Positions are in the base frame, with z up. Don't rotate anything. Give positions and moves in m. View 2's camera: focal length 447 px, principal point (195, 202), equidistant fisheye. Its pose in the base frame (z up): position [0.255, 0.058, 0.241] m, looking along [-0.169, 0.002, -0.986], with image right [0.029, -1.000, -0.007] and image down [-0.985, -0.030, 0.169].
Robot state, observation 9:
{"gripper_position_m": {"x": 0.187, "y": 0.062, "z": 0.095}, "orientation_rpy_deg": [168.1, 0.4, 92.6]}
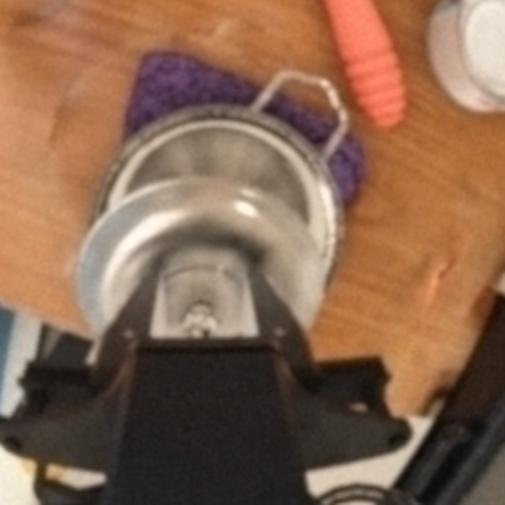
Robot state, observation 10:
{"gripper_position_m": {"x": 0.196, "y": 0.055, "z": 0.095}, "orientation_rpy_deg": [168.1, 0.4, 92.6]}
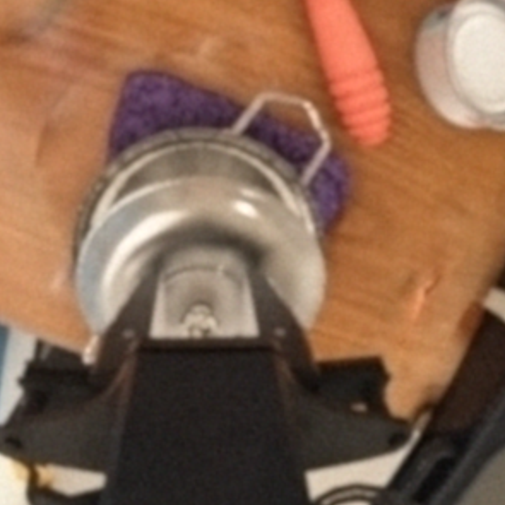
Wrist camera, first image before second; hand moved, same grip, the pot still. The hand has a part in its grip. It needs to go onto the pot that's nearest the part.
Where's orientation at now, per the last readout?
[168.1, 0.4, 92.6]
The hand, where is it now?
{"x": 0.196, "y": 0.055, "z": 0.095}
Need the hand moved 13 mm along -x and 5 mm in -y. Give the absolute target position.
{"x": 0.183, "y": 0.050, "z": 0.095}
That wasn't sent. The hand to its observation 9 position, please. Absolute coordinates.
{"x": 0.187, "y": 0.062, "z": 0.095}
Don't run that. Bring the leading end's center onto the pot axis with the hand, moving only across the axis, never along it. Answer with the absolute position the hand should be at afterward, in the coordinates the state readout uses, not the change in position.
{"x": 0.205, "y": 0.056, "z": 0.095}
